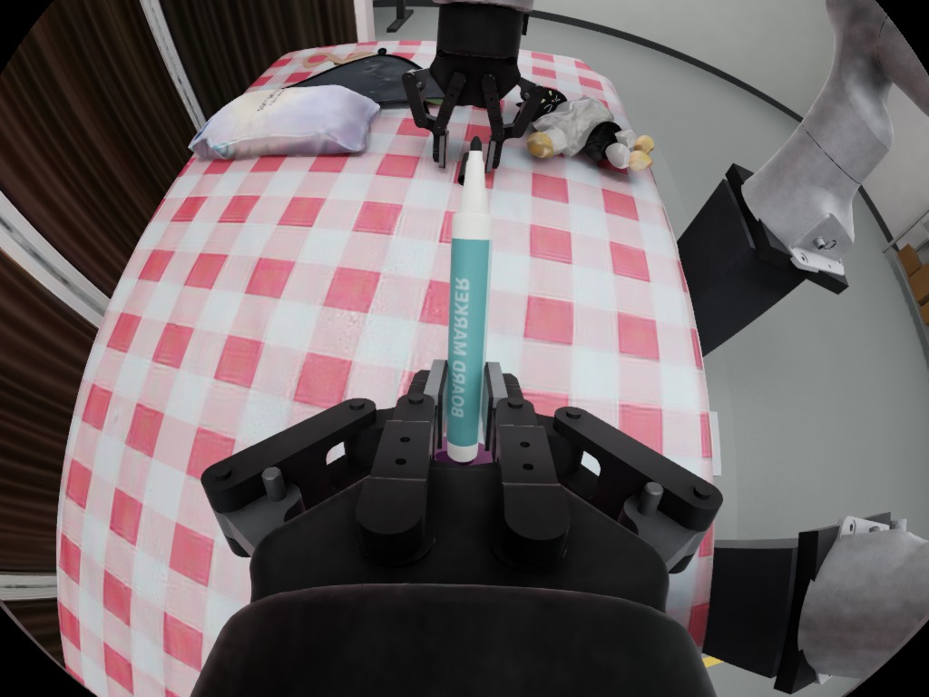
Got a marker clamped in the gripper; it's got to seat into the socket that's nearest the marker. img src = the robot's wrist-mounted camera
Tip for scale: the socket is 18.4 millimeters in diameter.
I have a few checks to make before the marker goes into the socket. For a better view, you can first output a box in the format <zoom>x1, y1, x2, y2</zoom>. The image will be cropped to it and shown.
<zoom>370, 330, 540, 500</zoom>
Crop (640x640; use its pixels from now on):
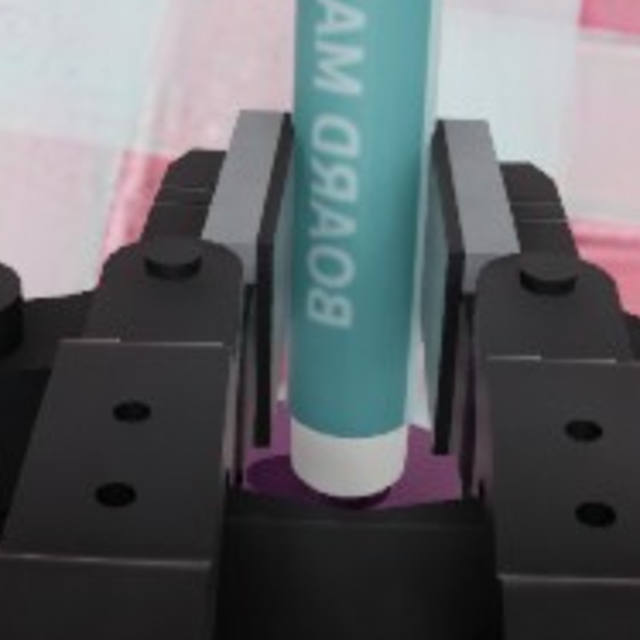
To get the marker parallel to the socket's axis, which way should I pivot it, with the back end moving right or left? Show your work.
Leading end at (347,468)
50 mm back along its center line: (365,90)
If it were straight, that would be at (399,68)
The difference has a component of 31.2 px left
At about 8.86 px/mm, that's 31.2 / 8.86 = 3.5 mm
Its back end leans asin(3.5 / 50) = 4° that way, so its leading end points right
So: right
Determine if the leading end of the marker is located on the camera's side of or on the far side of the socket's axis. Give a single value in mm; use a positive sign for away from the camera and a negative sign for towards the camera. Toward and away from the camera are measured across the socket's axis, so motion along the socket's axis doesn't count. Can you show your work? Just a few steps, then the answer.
Leading end at (347,468), socket at (317,481)
Gap along the axis ≈ 3.4 mm
Pushed straight in, it lands at (344,493)
Its miss has a component of 7.9 px towards the camera
Scale that way ≈ 3.01 px/mm
Offset = 7.9 / 3.01 = 2.6 mm
So: -2.6
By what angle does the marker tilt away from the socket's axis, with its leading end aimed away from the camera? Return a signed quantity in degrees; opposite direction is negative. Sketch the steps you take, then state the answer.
If it were straight, the marker would be seen about 68° from end-on
It's seen about 54° from end-on
Its back end leans 68 - 54 = 14° towards the camera, so its leading end points away from the camera
So: 14
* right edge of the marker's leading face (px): (404,471)
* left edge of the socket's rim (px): (245,472)
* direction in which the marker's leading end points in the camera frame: [-0.04, 0.94, 0.33]
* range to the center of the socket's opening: 18.0 cm
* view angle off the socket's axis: 68°
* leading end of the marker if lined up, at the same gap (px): (320,457)
